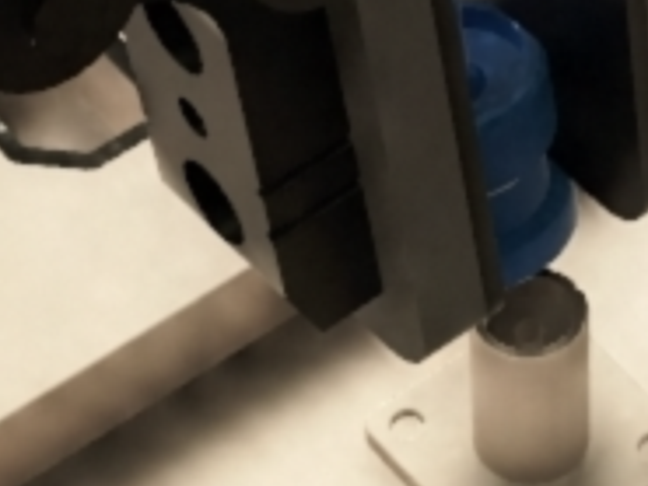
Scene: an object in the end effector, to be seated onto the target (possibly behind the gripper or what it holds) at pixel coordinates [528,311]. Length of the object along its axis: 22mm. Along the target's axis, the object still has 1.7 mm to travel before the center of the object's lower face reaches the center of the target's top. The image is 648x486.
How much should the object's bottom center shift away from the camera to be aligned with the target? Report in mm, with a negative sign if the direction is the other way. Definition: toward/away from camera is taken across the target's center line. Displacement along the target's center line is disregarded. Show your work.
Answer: Bottom at (476, 227), target at (528, 311)
Gap along the axis ≈ 1.7 mm
Pushed straight on, it lands at (476, 242)
Its miss has a component of 70.2 px away from the camera
Scale that way ≈ 11.82 px/mm
Offset = 70.2 / 11.82 = 5.9 mm
Answer: -5.9
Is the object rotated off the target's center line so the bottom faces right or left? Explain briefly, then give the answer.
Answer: Bottom at (476, 227)
10 mm back along its center line: (455, 122)
If it were straight, that would be at (473, 137)
The difference has a component of 17.7 px left
At about 15.04 px/mm, that's 17.7 / 15.04 = 1.2 mm
Its rear end leans asin(1.2 / 10) = 7° that way, so its bottom points right
Answer: right
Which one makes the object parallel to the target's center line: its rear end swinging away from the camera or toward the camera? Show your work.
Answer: If it were straight, the object would be seen about 37° from end-on
It's seen about 45° from end-on
Its rear end leans 45 - 37 = 8° away from the camera, so its bottom points toward the camera
Answer: toward
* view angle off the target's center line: 36°
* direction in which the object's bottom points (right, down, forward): [0.12, 0.68, 0.73]
